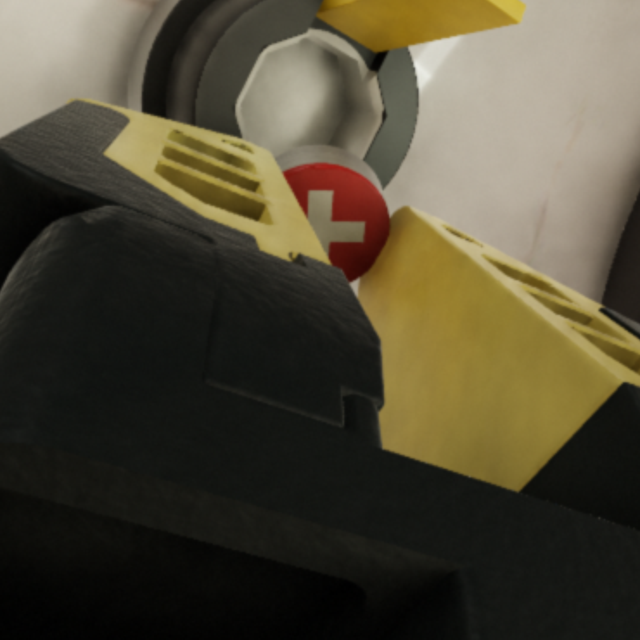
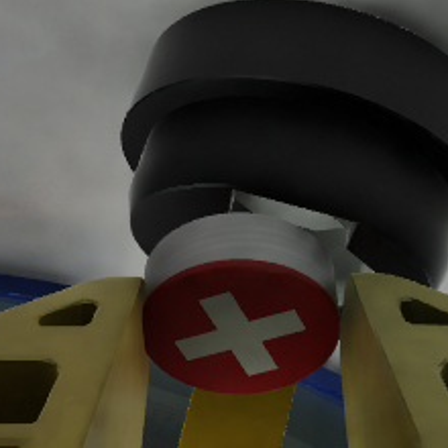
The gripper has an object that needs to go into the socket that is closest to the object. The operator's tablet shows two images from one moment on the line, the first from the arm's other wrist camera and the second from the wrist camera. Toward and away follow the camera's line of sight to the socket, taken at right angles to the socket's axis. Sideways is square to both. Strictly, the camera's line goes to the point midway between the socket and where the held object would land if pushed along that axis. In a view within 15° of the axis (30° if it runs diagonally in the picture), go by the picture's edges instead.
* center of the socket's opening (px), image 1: (308,122)
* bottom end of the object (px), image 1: (316,206)
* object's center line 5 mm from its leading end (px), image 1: (317,221)
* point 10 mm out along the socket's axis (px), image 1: (333,133)
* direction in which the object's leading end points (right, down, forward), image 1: [-0.06, -0.44, 0.90]
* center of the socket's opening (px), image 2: (277,260)
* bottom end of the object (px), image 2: (239,278)
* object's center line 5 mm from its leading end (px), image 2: (239,313)
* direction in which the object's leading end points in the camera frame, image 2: [0.00, -0.57, 0.82]
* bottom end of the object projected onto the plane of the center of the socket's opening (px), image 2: (256,215)
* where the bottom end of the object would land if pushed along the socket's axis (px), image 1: (296,192)
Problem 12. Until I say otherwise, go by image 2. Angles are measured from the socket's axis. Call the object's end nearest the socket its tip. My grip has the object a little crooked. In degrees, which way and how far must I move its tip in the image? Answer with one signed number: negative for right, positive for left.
-12°
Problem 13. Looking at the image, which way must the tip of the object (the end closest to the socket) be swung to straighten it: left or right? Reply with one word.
right
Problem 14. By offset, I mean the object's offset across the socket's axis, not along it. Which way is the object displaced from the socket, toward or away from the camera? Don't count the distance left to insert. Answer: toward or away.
toward
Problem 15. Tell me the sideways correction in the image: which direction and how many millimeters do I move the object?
Right, 4.0 mm
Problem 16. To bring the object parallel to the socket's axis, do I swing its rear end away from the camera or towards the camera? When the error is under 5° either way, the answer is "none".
away
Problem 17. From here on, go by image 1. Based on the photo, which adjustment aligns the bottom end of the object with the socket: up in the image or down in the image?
up
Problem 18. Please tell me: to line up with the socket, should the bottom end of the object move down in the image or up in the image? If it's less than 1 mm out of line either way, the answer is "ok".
up
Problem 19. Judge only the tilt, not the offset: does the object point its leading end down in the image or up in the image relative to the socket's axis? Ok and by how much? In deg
20° up
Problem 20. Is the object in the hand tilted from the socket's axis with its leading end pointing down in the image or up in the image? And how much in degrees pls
20° up
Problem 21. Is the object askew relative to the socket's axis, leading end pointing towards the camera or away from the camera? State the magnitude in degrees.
12° away
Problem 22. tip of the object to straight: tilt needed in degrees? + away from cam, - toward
-12°
